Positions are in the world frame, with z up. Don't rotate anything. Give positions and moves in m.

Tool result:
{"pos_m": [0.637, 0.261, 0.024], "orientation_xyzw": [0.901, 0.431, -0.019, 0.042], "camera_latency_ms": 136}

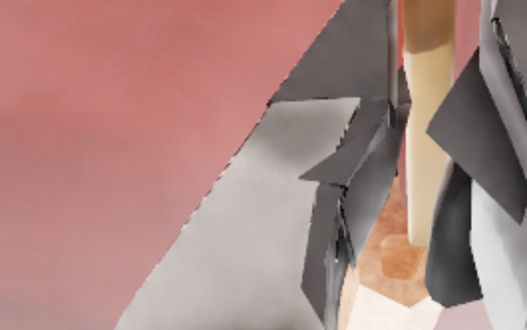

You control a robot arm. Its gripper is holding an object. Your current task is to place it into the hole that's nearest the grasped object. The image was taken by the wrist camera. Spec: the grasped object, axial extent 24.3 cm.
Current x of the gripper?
0.637 m
